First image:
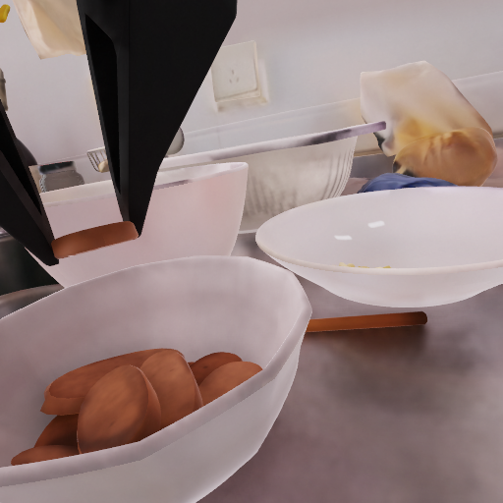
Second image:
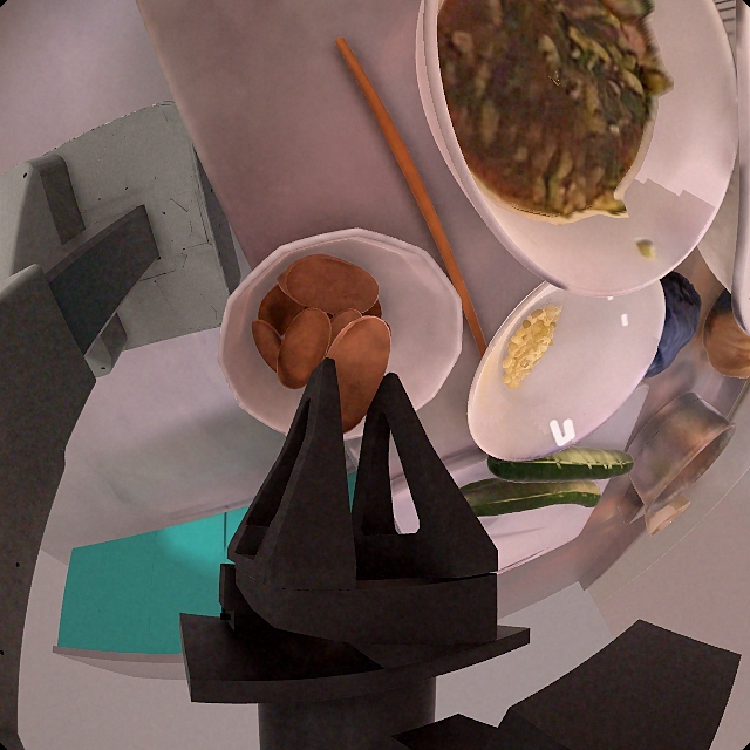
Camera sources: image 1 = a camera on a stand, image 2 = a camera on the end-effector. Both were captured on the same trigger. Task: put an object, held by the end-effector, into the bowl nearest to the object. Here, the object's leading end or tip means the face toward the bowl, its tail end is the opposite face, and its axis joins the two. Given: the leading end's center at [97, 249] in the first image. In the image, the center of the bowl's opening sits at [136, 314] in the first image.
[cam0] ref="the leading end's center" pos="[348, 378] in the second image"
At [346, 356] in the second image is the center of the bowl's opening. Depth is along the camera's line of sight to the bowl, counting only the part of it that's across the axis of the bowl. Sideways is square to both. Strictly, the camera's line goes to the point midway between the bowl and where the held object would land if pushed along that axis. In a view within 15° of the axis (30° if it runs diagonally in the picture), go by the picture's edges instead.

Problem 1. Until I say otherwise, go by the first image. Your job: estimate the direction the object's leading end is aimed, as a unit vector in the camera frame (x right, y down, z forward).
[0.25, 0.96, 0.12]
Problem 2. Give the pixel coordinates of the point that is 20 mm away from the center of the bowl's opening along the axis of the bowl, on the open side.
[120, 258]
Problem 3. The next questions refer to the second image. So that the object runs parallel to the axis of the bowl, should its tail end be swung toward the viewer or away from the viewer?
away
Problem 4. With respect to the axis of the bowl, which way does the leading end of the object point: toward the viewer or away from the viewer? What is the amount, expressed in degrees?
10 degrees away
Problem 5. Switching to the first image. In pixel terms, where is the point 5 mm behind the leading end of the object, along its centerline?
[92, 234]
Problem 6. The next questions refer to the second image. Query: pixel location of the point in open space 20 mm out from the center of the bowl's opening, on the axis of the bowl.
[354, 383]
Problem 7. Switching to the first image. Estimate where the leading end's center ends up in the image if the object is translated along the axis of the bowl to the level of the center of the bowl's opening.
[117, 315]
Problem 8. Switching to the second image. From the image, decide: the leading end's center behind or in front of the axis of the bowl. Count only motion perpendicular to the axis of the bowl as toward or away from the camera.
in front
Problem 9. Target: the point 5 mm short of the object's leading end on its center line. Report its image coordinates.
[351, 384]
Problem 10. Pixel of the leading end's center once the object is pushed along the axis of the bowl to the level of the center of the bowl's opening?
[339, 345]
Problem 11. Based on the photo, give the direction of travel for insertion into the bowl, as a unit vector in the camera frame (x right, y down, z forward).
[-0.23, -0.61, 0.76]
